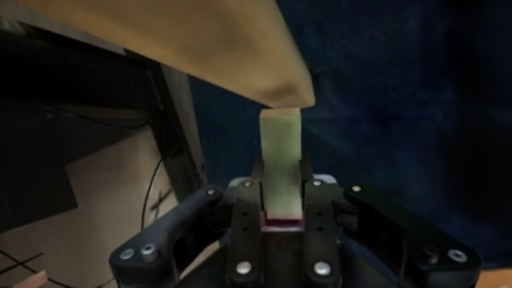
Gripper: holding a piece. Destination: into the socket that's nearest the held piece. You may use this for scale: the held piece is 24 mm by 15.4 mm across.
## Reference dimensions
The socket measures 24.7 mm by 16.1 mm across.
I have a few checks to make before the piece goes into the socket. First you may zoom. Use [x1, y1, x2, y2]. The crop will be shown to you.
[180, 60, 350, 230]
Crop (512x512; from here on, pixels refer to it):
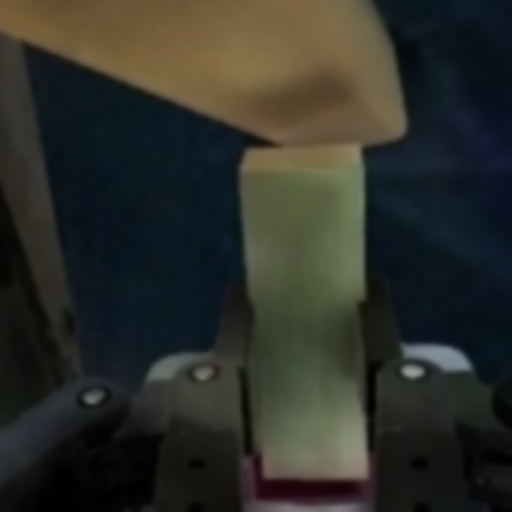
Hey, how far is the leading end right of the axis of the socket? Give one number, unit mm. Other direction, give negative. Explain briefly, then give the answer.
Leading end at (316, 458), socket at (305, 474)
Gap along the axis ≈ 2.3 mm
Pushed straight in, it lands at (316, 466)
Its miss has a component of 11.7 px right
Scale that way ≈ 4.2 px/mm
Offset = 11.7 / 4.2 = 2.8 mm
Final answer: 2.8
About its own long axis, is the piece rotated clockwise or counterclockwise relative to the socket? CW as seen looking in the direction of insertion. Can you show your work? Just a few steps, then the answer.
Across its leading end, its midline runs from (265, 458) to (366, 459)
Matched to the socket, that would run from (265, 461) to (366, 456)
So it's rolled about 5° clockwise
Final answer: Clockwise
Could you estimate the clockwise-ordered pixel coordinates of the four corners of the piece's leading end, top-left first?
(268, 438), (365, 439), (368, 480), (263, 479)
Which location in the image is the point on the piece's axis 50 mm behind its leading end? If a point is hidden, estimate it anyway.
(306, 270)
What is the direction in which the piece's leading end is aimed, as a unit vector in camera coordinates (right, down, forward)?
[0.08, 0.91, 0.41]
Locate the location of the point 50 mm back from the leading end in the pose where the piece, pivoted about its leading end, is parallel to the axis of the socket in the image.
(306, 271)
